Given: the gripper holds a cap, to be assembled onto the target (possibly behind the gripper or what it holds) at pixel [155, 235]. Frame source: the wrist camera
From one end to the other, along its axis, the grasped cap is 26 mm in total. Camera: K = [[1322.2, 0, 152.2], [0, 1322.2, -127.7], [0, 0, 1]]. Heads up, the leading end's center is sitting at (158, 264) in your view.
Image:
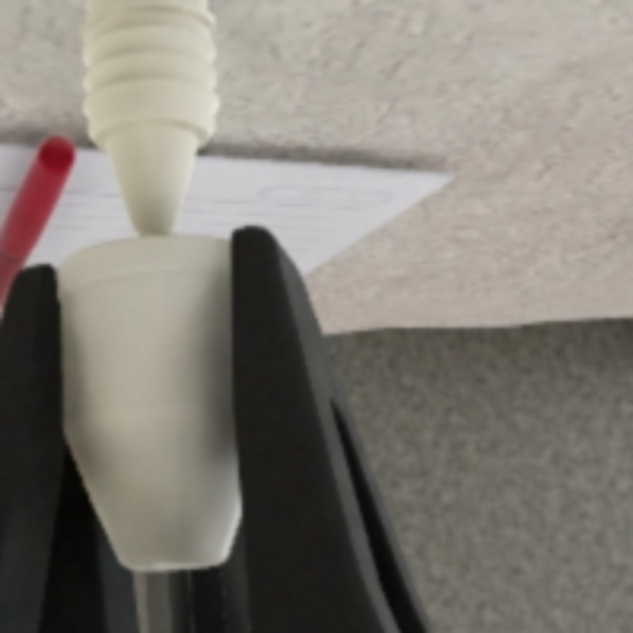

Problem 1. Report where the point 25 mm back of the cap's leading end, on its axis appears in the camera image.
(173, 557)
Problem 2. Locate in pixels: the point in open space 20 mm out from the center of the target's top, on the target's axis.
(169, 462)
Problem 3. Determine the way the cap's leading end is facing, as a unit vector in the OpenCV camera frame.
[-0.05, -0.85, 0.53]
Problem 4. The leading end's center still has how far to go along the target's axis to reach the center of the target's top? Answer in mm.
2.2 mm
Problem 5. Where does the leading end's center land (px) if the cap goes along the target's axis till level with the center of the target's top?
(156, 241)
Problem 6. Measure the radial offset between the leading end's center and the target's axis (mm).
1.7 mm
